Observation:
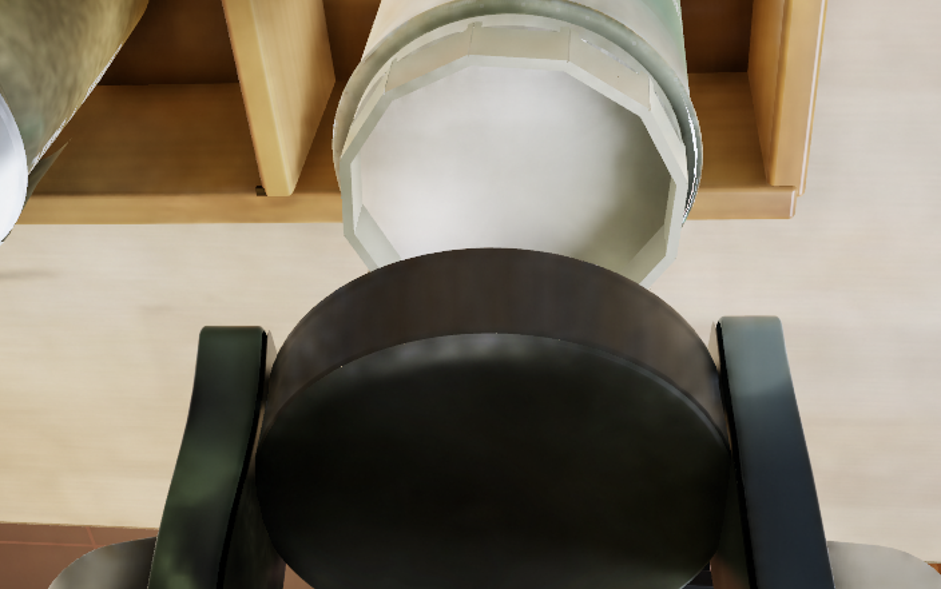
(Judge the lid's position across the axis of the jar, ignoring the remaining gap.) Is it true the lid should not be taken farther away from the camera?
Yes

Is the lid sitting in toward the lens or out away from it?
out

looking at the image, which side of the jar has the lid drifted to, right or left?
right

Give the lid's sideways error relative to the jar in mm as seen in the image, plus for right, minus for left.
+0.7 mm

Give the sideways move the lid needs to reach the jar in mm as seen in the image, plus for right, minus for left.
-0.7 mm

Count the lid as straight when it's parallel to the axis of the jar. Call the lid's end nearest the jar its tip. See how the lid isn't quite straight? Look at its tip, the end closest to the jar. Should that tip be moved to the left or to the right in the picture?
Right
